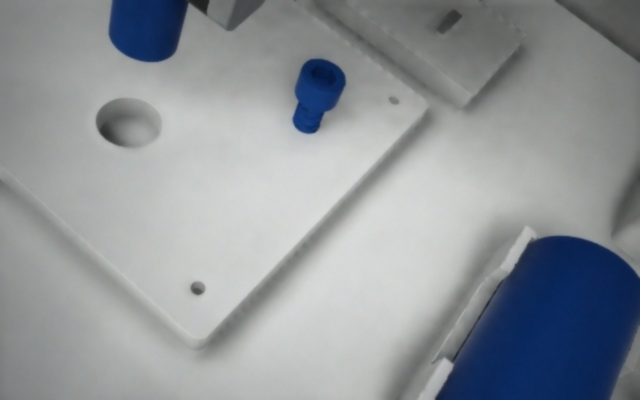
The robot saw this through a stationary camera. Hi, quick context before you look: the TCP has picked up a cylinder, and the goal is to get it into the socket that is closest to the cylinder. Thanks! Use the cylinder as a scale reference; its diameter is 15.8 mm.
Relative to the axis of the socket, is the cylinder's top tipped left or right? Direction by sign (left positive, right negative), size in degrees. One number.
-7
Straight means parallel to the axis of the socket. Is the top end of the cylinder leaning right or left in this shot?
Right.
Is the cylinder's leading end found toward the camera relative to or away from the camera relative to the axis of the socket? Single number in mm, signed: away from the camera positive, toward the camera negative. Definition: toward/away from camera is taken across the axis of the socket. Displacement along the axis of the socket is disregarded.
4.8
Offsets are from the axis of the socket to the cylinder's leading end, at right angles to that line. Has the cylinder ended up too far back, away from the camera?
Yes
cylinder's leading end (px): (143, 38)
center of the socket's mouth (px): (129, 121)
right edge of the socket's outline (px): (162, 123)
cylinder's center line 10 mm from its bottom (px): (149, 5)
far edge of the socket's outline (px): (130, 97)
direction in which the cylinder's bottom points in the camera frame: [-0.37, 0.50, 0.78]
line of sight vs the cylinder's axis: 46°
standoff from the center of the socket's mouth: 25.5 mm
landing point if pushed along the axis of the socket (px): (142, 108)
